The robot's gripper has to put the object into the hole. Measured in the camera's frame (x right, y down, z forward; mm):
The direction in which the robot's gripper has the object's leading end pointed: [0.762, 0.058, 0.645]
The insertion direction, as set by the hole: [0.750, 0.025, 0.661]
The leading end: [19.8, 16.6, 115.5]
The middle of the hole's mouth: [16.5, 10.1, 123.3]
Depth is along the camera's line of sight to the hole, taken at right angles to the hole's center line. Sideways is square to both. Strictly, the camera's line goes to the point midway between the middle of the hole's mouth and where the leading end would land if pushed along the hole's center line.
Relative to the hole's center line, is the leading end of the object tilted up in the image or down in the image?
Down

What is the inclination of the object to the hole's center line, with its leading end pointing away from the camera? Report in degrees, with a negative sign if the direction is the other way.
-1

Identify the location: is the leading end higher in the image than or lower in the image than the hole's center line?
Lower

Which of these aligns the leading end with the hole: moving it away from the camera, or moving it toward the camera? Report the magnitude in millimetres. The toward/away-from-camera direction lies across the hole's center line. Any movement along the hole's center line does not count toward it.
7.0 mm away
